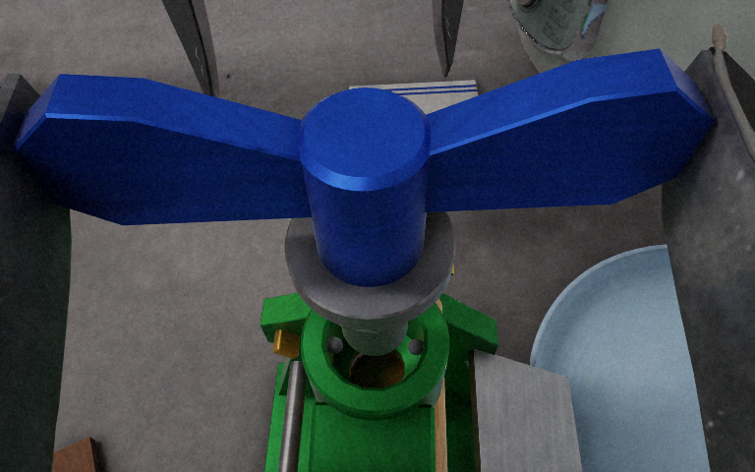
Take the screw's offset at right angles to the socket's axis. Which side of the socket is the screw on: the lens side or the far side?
the lens side
